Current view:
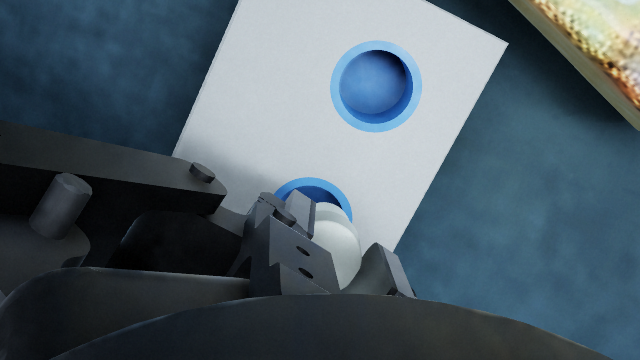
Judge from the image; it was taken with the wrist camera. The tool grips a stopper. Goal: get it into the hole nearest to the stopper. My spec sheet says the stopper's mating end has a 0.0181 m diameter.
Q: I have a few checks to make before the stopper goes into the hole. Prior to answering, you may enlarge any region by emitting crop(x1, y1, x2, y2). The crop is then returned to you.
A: crop(250, 130, 420, 300)
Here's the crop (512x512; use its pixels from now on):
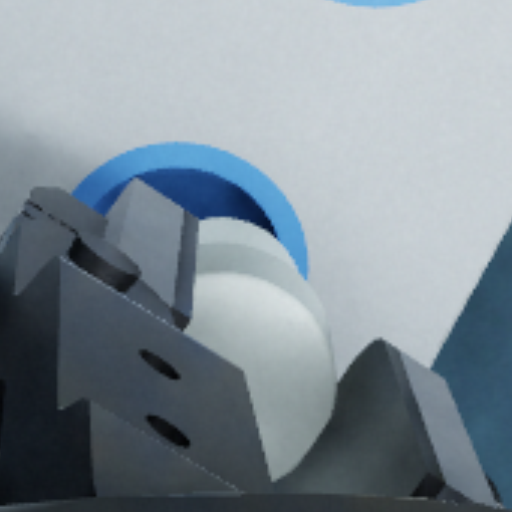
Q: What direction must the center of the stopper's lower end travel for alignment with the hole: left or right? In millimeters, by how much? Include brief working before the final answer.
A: Leading end at (221, 294), hole at (177, 268)
Gap along the axis ≈ 9.3 mm
Pushed straight in, it lands at (221, 264)
Its miss has a component of 43.4 px right
Scale that way ≈ 9.31 px/mm
Offset = 43.4 / 9.31 = 4.7 mm
Answer: 4.7 mm left
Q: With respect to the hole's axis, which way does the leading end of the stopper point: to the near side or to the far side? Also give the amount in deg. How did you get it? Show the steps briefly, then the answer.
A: Leading end at (221, 294)
20 mm back along its center line: (220, 352)
If it were straight, that would be at (220, 368)
The difference has a component of 15.5 px to the near side
At about 10.06 px/mm, that's 15.5 / 10.06 = 1.5 mm
Its back end leans asin(1.5 / 20) = 4° that way, so its leading end points to the far side
Answer: 4 degrees to the far side
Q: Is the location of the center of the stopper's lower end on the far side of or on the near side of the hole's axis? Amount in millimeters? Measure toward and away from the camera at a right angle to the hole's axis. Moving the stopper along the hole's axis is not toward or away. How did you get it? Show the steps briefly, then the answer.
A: Leading end at (221, 294), hole at (177, 268)
Gap along the axis ≈ 9.3 mm
Pushed straight in, it lands at (221, 264)
Its miss has a component of 5.9 px to the near side
Scale that way ≈ 8.81 px/mm
Offset = 5.9 / 8.81 = 0.7 mm
Answer: 0.7 mm to the near side
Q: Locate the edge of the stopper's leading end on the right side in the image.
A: (301, 297)
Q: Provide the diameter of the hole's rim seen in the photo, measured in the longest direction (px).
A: 210
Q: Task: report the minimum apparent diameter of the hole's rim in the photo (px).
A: 197
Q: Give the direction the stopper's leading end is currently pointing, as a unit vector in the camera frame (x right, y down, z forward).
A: [0.01, -0.20, 0.98]
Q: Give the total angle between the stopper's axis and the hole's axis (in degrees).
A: 4
